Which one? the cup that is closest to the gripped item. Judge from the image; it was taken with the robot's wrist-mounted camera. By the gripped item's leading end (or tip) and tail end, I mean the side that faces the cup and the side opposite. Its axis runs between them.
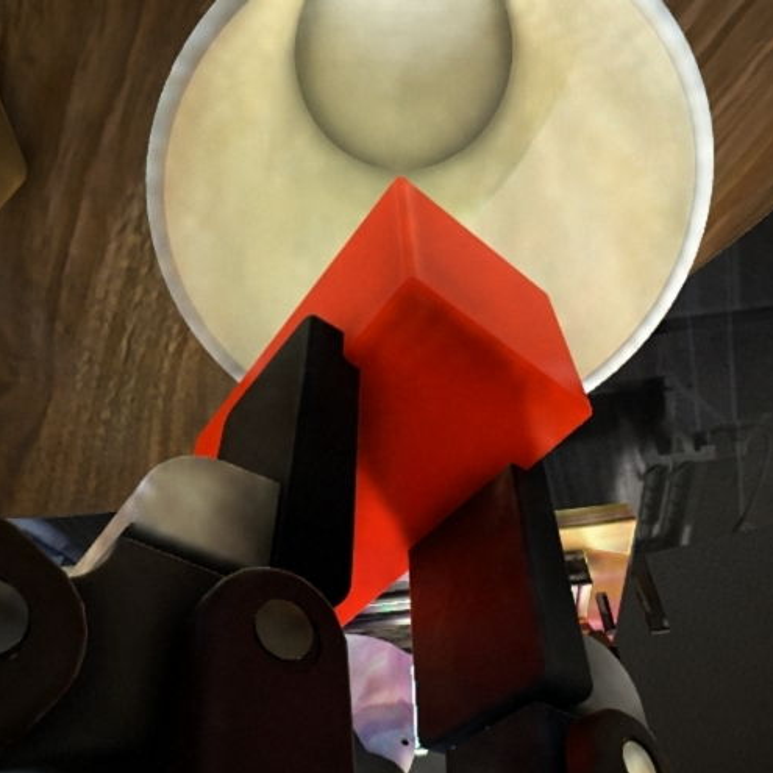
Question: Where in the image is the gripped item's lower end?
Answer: [361, 370]
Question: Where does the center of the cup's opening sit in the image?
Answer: [431, 240]
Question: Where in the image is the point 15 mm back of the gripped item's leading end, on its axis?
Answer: [362, 430]
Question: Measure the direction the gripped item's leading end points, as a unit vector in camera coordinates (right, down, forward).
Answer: [-0.04, -0.67, 0.75]
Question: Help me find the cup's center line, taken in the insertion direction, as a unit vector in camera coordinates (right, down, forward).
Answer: [-0.03, -0.66, 0.75]
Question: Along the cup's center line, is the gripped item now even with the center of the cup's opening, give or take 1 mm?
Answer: No
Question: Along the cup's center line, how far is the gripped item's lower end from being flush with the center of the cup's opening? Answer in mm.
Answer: 13 mm
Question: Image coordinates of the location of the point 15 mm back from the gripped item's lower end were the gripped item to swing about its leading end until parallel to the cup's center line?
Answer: [361, 430]
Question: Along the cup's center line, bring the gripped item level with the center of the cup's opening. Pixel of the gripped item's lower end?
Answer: [361, 328]
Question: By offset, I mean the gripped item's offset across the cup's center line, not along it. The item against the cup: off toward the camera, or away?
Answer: away
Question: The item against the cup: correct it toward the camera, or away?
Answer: toward the camera
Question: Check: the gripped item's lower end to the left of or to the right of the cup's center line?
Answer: Left
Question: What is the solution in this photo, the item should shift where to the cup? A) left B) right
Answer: B
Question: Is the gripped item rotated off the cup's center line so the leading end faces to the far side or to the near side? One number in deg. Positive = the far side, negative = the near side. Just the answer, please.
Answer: 0
